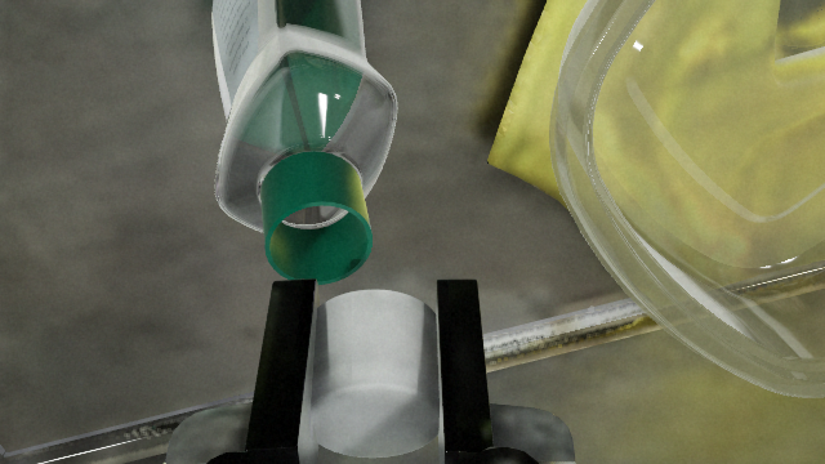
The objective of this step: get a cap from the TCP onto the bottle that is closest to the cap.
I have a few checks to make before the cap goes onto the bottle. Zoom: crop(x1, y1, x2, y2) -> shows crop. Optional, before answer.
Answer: crop(220, 100, 540, 420)
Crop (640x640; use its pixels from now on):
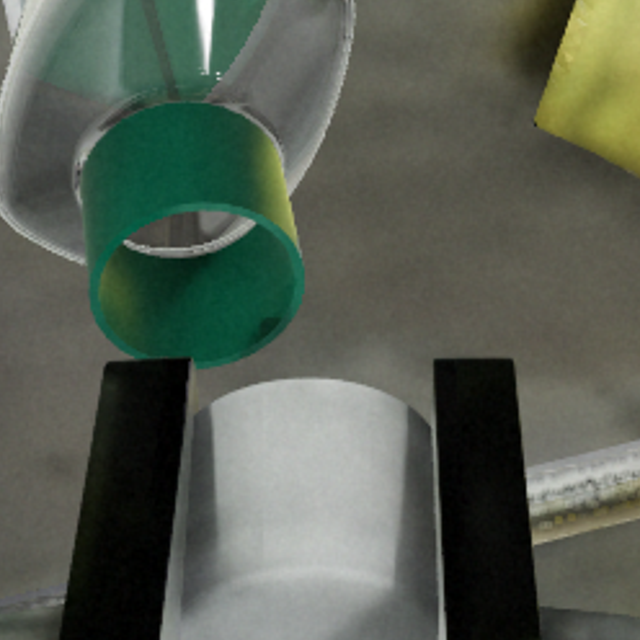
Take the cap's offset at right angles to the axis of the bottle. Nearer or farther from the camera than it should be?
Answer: farther
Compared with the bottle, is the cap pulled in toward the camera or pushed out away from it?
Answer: Pushed out
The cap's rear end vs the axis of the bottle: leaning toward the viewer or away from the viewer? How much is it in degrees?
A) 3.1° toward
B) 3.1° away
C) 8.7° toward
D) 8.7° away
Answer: D
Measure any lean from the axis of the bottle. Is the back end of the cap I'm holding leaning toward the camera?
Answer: No.
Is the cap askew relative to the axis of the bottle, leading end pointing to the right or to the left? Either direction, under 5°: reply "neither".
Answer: Right
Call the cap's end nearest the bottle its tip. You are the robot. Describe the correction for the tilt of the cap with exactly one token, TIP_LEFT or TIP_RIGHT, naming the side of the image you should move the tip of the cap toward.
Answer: TIP_LEFT
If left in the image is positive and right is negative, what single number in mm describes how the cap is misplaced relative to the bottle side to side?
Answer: -6.9 mm
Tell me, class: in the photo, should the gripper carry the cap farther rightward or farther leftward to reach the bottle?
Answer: It should carry it farther leftward.
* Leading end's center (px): (306, 458)
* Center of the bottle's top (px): (198, 289)
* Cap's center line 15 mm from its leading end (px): (308, 610)
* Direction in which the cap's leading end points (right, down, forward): [-0.03, -0.75, 0.66]
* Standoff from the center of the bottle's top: 21.7 mm
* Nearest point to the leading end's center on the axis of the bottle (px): (222, 451)
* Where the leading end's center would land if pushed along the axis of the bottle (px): (274, 297)
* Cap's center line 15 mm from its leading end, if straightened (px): (332, 589)
